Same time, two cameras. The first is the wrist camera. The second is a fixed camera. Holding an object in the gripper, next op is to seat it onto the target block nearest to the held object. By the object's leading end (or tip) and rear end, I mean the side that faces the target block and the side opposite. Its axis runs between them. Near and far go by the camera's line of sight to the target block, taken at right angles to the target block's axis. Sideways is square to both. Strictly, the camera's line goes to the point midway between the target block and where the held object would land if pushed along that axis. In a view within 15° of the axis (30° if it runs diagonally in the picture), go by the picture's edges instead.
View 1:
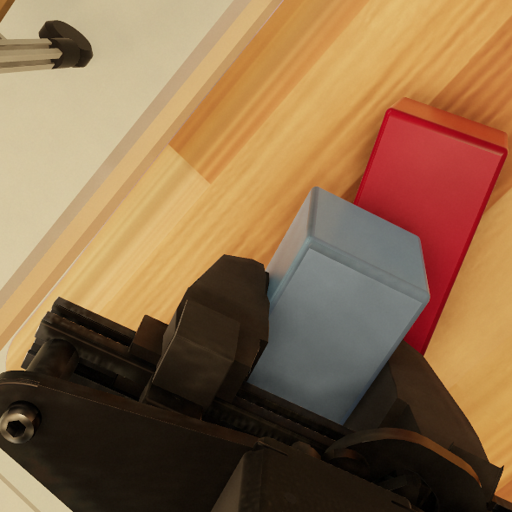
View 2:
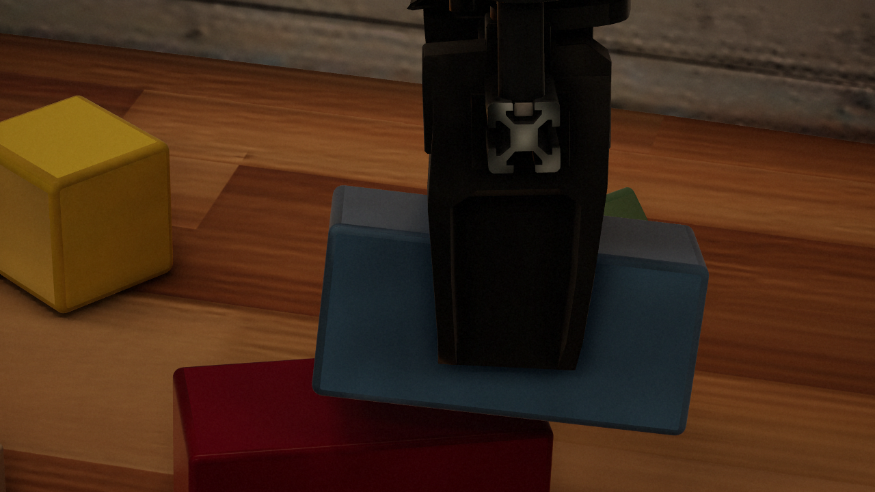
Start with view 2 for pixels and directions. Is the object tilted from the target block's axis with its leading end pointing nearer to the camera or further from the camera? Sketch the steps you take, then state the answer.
Leading end at (496, 391)
10 mm back along its center line: (503, 332)
If it were straight, that would be at (497, 338)
The difference has a component of 7.6 px further from the camera
At about 3.17 px/mm, that's 7.6 / 3.17 = 2.4 mm
Its rear end leans asin(2.4 / 10) = 14° that way, so its leading end points nearer to the camera
So: Nearer
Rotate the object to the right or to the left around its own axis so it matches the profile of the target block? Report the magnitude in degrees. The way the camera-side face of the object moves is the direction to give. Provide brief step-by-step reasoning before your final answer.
Across its leading end, its midline runs from (313, 370) to (677, 412)
Matched to the target block, that would run from (315, 381) to (671, 401)
So it's rolled about 11° to the left
So: Right, 11°
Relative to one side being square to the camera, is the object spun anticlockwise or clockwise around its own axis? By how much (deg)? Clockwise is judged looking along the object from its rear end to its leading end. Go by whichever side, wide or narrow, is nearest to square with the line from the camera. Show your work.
Across its leading end, its midline runs from (313, 370) to (677, 412)
Square to the camera, that would run from (314, 367) to (678, 415)
So it's rolled about 4° anticlockwise
So: Anticlockwise, 4°
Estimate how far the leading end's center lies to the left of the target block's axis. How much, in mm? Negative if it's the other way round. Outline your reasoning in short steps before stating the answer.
Leading end at (496, 391), target block at (360, 397)
Gap along the axis ≈ 8.8 mm
Pushed straight on, it lands at (494, 437)
Its miss has a component of 135.0 px to the right
Scale that way ≈ 6.05 px/mm
Offset = 135.0 / 6.05 = 22.3 mm
So: -22.3
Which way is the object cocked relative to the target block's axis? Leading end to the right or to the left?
Left
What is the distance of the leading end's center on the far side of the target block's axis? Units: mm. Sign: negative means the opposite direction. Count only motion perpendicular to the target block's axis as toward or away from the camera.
-11.6
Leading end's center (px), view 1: (307, 309)
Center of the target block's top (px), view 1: (401, 248)
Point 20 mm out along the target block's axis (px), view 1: (391, 272)
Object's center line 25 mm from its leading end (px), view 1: (300, 371)
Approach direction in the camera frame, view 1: [0.25, -0.25, 0.94]
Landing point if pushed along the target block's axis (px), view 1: (315, 297)
